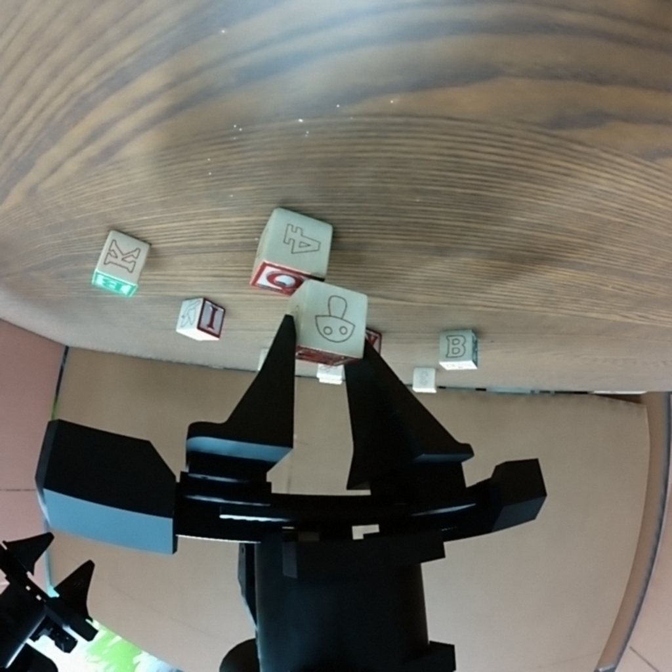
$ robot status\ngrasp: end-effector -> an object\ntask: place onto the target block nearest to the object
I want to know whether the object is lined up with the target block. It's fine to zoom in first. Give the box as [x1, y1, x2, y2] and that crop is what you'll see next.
[240, 200, 480, 440]
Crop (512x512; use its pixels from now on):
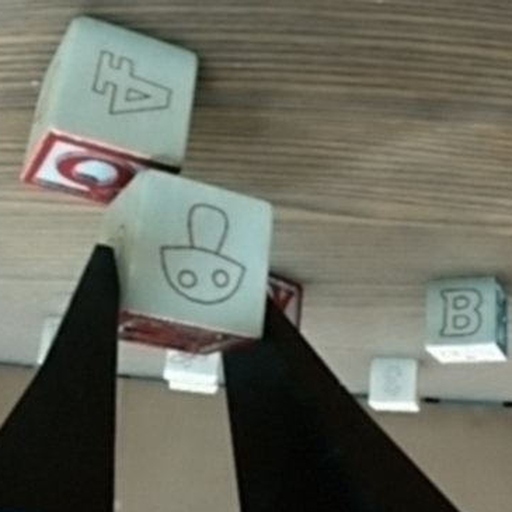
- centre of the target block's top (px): (96, 175)
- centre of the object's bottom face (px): (185, 205)
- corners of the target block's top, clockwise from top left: (47, 129), (185, 169), (136, 213), (18, 182)
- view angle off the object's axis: 68 degrees
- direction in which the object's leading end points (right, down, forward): [0.11, -0.96, 0.26]
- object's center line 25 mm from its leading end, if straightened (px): (171, 314)
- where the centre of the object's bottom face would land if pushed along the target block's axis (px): (187, 193)
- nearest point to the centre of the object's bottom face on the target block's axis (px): (94, 188)

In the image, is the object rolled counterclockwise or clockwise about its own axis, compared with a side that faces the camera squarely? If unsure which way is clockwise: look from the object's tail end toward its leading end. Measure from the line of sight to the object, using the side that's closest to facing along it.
clockwise

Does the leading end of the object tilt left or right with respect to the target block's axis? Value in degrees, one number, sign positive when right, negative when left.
0

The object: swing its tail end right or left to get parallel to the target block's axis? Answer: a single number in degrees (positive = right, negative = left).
0

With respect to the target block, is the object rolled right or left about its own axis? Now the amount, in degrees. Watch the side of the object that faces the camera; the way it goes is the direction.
left, 1 degree
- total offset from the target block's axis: 21 mm
